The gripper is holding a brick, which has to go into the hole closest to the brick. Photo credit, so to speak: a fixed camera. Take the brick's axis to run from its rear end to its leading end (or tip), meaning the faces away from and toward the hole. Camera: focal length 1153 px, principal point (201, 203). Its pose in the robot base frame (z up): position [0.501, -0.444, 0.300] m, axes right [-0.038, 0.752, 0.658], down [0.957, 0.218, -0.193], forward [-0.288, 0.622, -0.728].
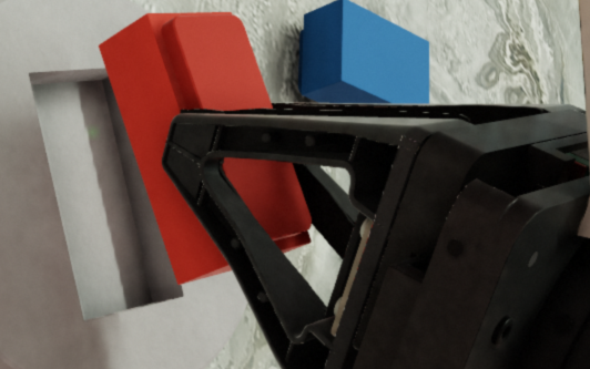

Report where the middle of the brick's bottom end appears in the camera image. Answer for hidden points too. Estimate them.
(180, 156)
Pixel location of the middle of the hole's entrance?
(108, 188)
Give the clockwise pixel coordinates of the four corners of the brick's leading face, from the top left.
(97, 44), (183, 41), (259, 263), (177, 285)
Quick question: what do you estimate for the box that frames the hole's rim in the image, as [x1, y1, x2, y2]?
[28, 66, 184, 321]
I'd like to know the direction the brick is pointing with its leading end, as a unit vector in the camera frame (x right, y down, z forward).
[-0.68, 0.31, 0.67]
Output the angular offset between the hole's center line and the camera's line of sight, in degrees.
39°
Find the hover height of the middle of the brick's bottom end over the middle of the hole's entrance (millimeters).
30.6 mm
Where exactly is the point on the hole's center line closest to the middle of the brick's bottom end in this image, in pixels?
(179, 164)
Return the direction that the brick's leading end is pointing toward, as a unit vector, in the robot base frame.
[0.13, -0.03, -0.99]
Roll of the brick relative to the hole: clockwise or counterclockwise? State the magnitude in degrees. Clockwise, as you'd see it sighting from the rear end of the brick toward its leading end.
counterclockwise, 1°
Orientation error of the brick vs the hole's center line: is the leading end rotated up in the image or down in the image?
down
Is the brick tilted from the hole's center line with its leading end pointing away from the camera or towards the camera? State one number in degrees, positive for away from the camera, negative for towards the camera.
-5
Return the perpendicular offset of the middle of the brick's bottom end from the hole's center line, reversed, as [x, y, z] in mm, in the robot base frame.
[2.1, -0.3, 0.0]
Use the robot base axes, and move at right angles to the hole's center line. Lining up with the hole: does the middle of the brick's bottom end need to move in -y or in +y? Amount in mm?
-y, 0.3 mm
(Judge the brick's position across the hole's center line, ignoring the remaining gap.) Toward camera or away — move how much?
1.2 mm toward the camera.
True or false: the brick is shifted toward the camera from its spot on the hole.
False
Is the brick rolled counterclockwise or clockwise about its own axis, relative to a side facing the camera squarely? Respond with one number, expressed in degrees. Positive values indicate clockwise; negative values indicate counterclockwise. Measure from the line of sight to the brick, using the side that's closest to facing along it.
+12
